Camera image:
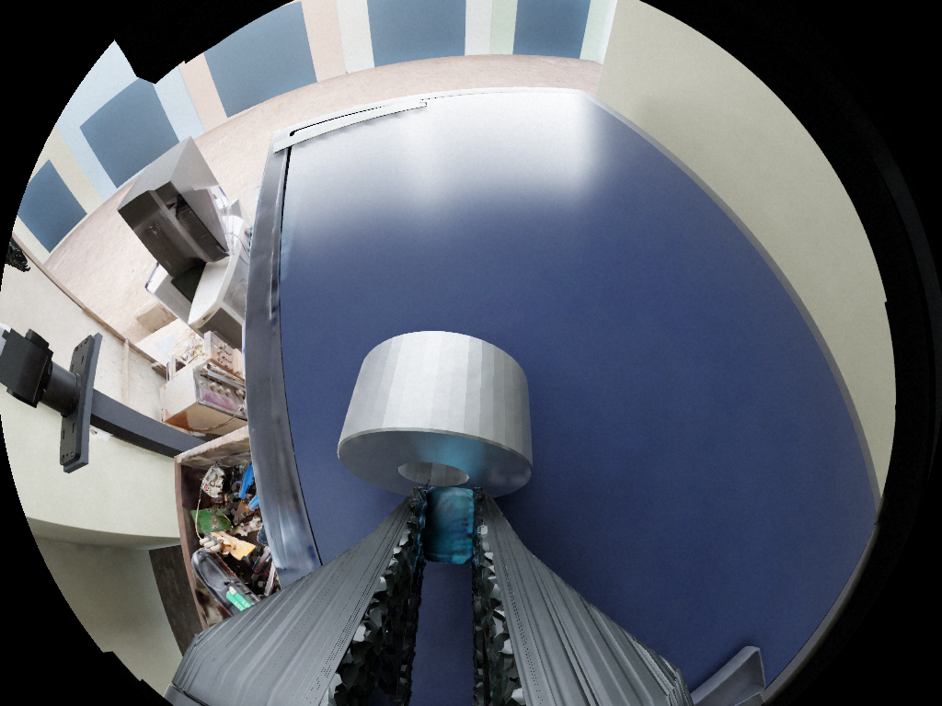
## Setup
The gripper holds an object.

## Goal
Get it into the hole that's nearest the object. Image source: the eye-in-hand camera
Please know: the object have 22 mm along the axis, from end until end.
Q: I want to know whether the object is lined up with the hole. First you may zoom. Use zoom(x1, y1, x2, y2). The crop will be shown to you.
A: zoom(380, 440, 580, 640)
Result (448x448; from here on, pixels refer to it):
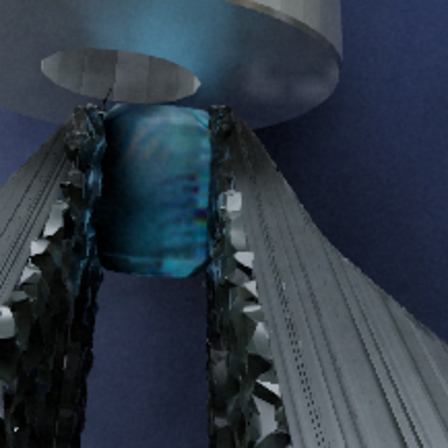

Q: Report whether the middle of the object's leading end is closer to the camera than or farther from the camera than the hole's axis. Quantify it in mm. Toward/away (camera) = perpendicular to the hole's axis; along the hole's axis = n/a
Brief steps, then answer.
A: Leading end at (161, 109), hole at (120, 78)
Gap along the axis ≈ 2.8 mm
Pushed straight in, it lands at (163, 90)
Its miss has a component of 7.9 px farther from the camera
Scale that way ≈ 2.43 px/mm
Offset = 7.9 / 2.43 = 3.3 mm
=> farther, 3.3 mm

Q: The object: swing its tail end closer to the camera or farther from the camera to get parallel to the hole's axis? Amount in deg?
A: closer, 11 degrees

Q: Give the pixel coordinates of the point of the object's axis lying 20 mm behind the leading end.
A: (151, 256)

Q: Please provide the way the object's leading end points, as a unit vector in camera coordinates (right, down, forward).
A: [0.06, -0.87, 0.50]

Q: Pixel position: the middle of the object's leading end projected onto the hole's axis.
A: (118, 98)

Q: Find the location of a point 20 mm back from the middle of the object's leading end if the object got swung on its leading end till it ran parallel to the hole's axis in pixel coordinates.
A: (150, 256)
